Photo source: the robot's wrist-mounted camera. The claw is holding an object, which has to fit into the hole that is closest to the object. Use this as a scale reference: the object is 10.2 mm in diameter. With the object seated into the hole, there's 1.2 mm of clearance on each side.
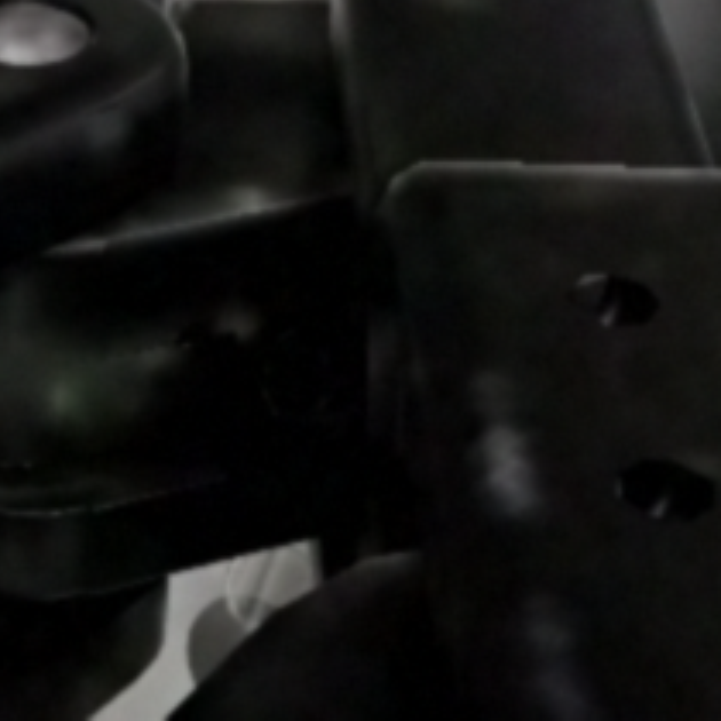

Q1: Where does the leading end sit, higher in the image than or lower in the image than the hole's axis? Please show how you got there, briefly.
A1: Leading end at x=278, y=589, hole at x=248, y=660
Gap along the axis ≈ 2.6 mm
Pushed straight in, it lands at x=267, y=598
Its miss has a component of 64.8 px up in the image
Scale that way ≈ 10.5 px/mm
Offset = 64.8 / 10.5 = 6.2 mm
So: higher
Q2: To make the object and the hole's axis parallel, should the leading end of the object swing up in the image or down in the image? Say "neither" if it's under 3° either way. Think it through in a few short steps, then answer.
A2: Leading end at x=278, y=589
10 mm back along its center line: x=288, y=565
If it were straight, that would be at x=320, y=555
The difference has a component of 11.7 px down in the image
At about 10.66 px/mm, that's 11.7 / 10.66 = 1.1 mm
Its tail end leans asin(1.1 / 10) = 6° that way, so its leading end points up in the image
So: down
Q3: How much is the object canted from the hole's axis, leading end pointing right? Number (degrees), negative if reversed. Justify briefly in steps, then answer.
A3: Leading end at x=278, y=589
10 mm back along its center line: x=288, y=565
If it were straight, that would be at x=320, y=555
The difference has a component of 31.2 px left
At about 10.05 px/mm, that's 31.2 / 10.05 = 3.1 mm
Its tail end leans asin(3.1 / 10) = 18° that way, so its leading end points right
So: 18
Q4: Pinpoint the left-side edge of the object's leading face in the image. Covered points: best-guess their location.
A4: x=224, y=588
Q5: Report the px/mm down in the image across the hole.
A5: 10.6
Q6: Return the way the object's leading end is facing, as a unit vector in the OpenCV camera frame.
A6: [0.02, 0.48, 0.88]
